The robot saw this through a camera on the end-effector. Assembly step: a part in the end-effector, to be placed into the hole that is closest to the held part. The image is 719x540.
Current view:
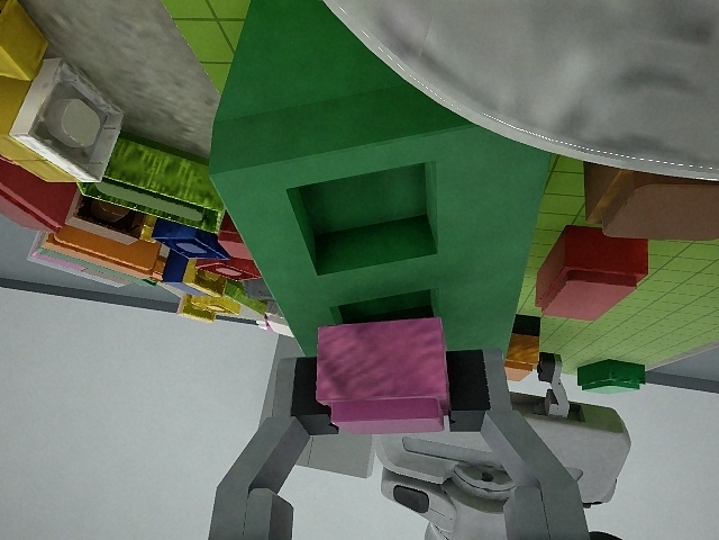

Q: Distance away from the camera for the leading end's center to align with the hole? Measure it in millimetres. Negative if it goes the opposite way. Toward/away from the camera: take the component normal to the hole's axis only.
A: 12.5
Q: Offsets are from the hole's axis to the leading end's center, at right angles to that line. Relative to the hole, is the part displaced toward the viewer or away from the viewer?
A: Toward the viewer
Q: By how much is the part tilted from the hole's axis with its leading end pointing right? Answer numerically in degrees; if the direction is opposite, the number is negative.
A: 8
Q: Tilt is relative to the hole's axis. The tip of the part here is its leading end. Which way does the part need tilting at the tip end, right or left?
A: Left
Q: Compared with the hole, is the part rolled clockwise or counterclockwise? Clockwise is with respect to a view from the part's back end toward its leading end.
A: counterclockwise
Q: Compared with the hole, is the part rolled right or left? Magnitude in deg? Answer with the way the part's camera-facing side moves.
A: left, 5°
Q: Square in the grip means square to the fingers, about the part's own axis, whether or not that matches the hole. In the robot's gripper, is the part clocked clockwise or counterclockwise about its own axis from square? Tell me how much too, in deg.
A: counterclockwise, 5°
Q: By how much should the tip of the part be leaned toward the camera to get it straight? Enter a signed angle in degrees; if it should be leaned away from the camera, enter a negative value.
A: -10°
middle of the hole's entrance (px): (388, 324)
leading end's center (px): (387, 339)
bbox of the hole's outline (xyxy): [329, 287, 439, 355]
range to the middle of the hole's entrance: 15.6 cm
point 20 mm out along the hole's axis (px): (399, 383)
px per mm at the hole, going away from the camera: 1.6
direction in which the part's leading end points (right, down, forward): [-0.01, -0.90, 0.43]
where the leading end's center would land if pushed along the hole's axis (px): (381, 304)
